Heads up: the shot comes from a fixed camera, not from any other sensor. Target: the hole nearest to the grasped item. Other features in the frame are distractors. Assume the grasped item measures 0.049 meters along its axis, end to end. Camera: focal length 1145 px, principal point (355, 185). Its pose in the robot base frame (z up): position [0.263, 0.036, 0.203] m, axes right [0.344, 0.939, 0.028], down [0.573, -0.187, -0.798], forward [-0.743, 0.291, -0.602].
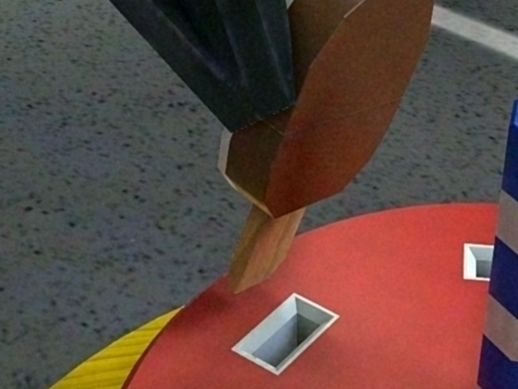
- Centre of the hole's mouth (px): (286, 332)
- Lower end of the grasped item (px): (248, 284)
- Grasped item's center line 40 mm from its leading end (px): (352, 27)
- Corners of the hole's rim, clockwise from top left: (242, 348), (295, 300), (329, 317), (276, 367)
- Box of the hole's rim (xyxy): [242, 300, 329, 367]
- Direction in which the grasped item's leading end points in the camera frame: [-0.36, 0.81, 0.47]
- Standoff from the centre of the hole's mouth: 6 mm
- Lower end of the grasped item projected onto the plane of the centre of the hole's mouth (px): (249, 317)

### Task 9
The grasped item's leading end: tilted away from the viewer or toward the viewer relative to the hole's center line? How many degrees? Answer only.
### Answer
Toward, 5 degrees

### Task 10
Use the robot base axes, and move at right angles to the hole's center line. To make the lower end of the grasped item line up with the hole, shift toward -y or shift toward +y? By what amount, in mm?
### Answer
+y, 4 mm

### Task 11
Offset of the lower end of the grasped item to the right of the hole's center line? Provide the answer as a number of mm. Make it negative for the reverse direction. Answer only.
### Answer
-5

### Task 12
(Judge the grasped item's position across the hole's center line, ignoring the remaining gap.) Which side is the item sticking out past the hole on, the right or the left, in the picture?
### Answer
left

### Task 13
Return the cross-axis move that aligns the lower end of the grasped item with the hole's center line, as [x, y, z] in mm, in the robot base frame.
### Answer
[4.5, 4.0, 0.0]

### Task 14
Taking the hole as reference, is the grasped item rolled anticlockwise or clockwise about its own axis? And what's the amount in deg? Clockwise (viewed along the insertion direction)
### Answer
Clockwise, 3 degrees

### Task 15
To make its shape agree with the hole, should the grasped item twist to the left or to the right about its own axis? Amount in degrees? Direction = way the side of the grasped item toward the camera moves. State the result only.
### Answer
Right, 3 degrees

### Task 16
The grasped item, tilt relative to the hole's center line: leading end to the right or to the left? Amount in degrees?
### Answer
Left, 20 degrees

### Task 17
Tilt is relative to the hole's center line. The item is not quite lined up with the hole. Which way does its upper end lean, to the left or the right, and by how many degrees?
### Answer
To the right, 20°

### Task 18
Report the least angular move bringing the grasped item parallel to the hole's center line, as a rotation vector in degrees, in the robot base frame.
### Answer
[20, -1, 0]

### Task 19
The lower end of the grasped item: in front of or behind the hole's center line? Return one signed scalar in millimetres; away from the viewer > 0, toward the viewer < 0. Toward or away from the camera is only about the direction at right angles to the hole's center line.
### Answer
3

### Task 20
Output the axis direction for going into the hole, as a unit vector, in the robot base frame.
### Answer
[0.00, 0.00, -1.00]
